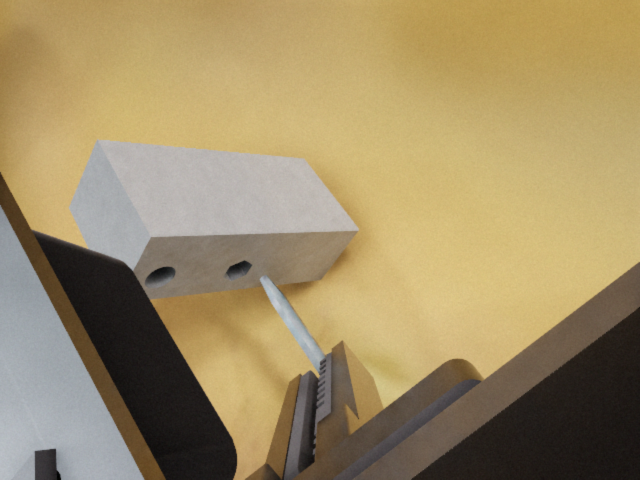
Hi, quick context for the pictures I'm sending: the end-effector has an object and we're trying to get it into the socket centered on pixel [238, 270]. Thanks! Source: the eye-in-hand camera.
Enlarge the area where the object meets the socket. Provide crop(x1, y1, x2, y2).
crop(180, 220, 330, 370)
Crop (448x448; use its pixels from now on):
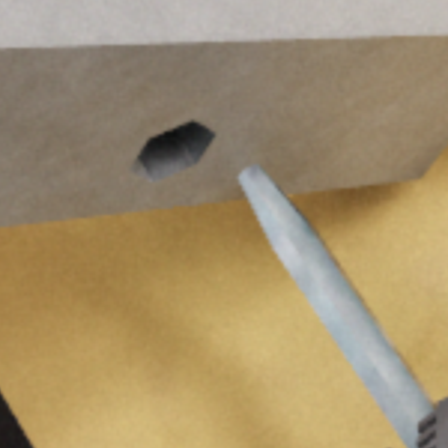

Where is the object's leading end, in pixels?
(249, 172)

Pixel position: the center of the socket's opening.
(173, 151)

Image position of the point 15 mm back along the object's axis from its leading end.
(336, 300)

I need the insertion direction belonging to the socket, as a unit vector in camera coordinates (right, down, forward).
[-0.52, -0.72, 0.46]

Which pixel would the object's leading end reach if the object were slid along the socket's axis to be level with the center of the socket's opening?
(241, 159)

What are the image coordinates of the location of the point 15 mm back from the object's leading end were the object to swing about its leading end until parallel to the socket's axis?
(330, 298)

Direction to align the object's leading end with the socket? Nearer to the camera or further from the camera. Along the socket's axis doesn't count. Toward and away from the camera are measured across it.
Nearer

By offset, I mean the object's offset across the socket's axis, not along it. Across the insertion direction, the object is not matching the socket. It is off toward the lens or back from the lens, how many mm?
Back from the lens, 8.0 mm.

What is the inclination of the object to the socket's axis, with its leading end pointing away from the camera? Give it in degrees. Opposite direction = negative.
-5

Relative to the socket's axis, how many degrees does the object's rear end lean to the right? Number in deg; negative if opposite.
1

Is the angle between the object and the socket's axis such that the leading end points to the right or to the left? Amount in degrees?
Left, 1°
